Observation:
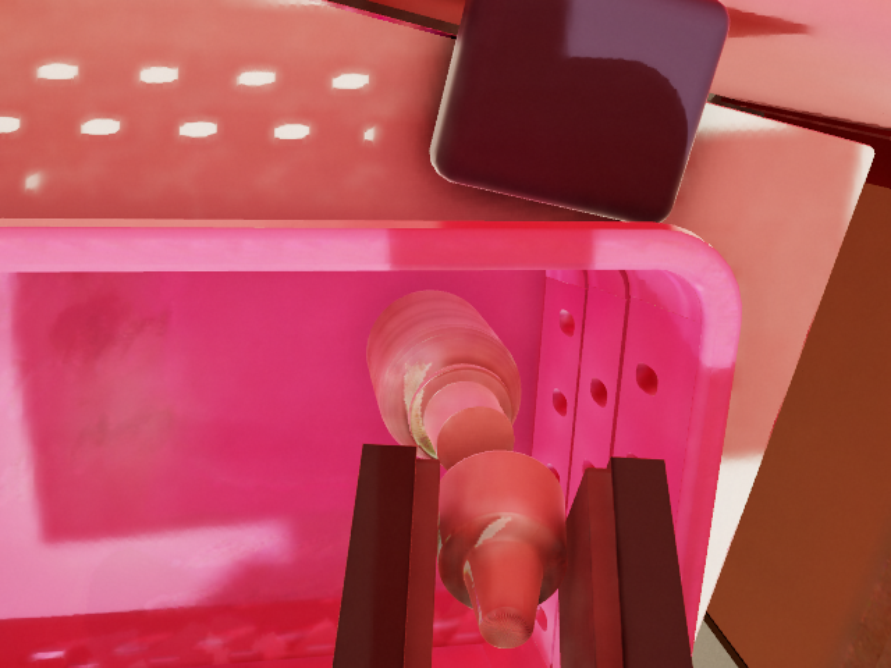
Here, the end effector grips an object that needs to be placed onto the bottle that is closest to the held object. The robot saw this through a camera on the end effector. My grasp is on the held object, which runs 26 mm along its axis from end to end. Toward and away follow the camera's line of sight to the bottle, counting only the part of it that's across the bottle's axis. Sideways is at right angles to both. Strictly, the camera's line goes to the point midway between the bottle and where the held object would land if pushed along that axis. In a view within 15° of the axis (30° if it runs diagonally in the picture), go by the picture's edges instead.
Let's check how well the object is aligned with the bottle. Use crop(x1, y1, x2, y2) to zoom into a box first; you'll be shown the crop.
crop(300, 320, 640, 660)
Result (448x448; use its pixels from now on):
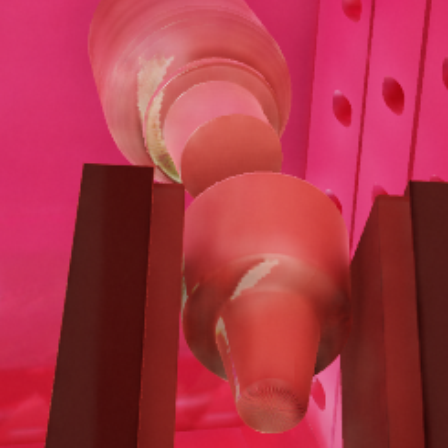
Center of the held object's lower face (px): (261, 241)
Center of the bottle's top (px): (231, 163)
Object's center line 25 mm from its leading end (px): (272, 405)
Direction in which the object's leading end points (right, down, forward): [0.01, -0.45, 0.89]
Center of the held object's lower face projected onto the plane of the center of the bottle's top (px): (231, 178)

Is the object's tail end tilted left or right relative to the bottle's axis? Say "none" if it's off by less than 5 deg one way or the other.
Left

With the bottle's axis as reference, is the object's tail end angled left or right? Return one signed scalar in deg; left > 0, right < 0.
13.5

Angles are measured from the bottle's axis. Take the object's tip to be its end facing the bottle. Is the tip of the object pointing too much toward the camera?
Yes

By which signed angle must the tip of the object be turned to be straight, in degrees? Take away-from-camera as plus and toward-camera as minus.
+2.6°

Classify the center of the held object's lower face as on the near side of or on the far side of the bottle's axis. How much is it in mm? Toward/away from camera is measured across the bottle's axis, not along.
Far side, 2 mm

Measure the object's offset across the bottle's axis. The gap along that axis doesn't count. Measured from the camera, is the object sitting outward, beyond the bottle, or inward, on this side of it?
Outward

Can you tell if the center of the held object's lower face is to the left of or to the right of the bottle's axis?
Left

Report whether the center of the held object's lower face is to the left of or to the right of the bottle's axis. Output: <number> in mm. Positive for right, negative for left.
-1
